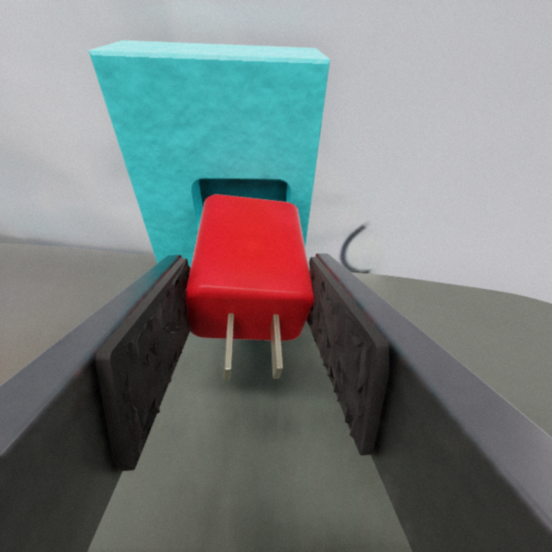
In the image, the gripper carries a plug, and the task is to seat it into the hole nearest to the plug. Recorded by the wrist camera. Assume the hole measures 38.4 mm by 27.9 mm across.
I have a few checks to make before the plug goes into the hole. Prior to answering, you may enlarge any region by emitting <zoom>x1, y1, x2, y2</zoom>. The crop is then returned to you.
<zoom>120, 120, 430, 430</zoom>
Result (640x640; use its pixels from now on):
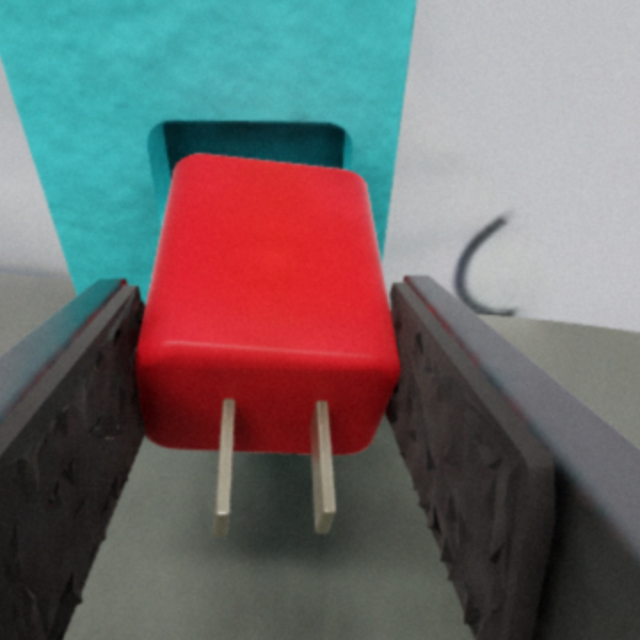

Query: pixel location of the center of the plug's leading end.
[268, 214]

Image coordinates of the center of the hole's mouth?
[253, 188]

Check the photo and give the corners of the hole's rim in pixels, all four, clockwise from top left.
[142, 119], [355, 122], [345, 246], [164, 246]

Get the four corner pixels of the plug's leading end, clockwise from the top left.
[174, 146], [371, 168], [345, 269], [176, 255]

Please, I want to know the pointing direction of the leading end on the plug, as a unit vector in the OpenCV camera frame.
[-0.05, -0.73, 0.68]

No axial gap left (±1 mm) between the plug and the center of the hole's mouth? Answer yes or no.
no

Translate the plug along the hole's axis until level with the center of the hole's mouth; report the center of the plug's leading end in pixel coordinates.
[268, 202]

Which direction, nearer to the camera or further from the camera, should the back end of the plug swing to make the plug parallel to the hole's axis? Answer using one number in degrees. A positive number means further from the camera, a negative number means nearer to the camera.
-4

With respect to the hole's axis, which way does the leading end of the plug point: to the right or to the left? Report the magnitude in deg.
1 deg left

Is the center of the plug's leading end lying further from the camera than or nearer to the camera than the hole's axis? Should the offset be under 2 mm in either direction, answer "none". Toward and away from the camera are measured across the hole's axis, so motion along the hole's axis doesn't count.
further

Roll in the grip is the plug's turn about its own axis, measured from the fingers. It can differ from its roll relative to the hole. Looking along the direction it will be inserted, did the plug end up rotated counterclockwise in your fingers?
No

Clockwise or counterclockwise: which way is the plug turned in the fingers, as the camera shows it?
clockwise

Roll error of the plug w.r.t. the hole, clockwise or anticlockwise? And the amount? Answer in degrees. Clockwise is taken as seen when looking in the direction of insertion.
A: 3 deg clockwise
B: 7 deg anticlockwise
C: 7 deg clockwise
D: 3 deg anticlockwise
C

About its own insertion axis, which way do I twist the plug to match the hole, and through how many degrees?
Counterclockwise, through 7 degrees.
